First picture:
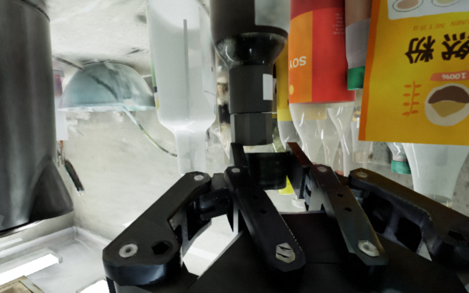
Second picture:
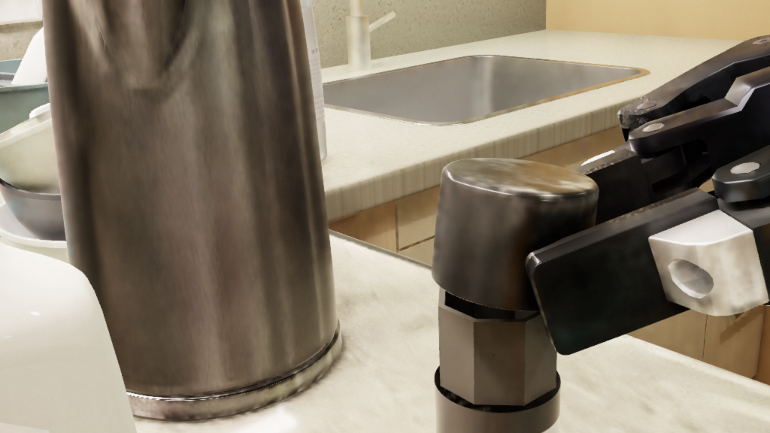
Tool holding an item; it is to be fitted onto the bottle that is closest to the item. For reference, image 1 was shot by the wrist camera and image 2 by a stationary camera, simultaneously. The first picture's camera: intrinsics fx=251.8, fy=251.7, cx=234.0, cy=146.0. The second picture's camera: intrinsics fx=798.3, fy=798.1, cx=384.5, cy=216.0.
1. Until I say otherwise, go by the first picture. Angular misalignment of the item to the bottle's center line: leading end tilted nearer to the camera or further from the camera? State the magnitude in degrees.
Further, 7.3°
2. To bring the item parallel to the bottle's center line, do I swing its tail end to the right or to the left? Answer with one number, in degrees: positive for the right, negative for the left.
0.6
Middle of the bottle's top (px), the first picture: [251, 143]
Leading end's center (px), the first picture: [262, 152]
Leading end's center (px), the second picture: [507, 282]
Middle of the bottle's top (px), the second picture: [497, 295]
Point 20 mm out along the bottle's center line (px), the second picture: [497, 213]
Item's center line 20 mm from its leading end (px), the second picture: [518, 194]
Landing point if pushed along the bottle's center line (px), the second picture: [507, 307]
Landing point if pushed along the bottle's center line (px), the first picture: [261, 143]
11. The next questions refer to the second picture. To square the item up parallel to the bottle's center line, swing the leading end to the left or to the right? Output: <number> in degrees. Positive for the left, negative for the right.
-6.6
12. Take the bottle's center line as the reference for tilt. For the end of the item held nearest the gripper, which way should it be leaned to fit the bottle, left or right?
left
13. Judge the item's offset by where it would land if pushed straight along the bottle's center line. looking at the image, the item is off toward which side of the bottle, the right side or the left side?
the right side
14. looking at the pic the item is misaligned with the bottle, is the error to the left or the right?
to the right
